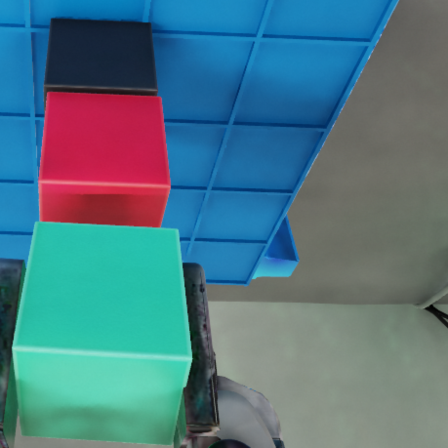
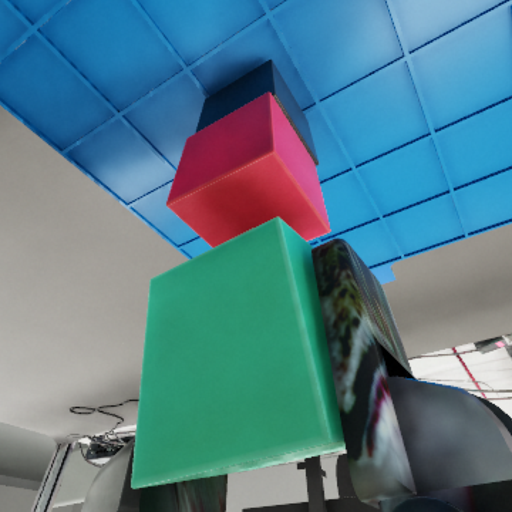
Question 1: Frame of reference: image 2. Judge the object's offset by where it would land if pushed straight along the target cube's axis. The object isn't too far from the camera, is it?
Yes, it is.

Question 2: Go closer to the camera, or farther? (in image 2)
Closer.

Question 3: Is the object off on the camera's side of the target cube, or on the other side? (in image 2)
the other side

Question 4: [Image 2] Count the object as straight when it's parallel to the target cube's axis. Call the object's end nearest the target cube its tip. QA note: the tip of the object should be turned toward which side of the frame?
Right

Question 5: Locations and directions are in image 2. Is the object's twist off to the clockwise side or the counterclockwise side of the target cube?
counterclockwise

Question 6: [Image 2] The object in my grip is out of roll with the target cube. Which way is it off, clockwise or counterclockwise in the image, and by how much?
Counterclockwise, by 2°.

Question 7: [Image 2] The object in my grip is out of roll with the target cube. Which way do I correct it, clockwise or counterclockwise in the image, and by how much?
Clockwise, by 2°.

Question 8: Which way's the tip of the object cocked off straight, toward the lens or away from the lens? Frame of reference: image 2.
Toward

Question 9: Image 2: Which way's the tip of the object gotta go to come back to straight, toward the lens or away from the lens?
Away
